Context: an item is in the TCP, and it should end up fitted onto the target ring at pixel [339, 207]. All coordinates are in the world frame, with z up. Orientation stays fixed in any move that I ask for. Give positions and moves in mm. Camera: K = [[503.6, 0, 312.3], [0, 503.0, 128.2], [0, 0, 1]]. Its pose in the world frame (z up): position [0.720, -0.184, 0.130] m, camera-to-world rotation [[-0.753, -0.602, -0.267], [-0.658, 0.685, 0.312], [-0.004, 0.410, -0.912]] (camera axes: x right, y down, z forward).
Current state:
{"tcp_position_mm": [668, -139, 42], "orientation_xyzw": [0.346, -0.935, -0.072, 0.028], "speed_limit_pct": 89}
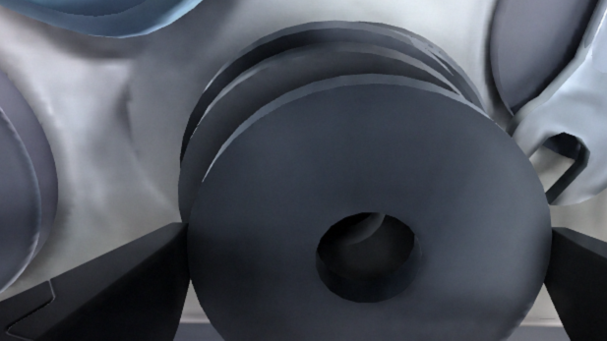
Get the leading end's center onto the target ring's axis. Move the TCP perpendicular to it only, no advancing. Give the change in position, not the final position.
[6, 1, 0]
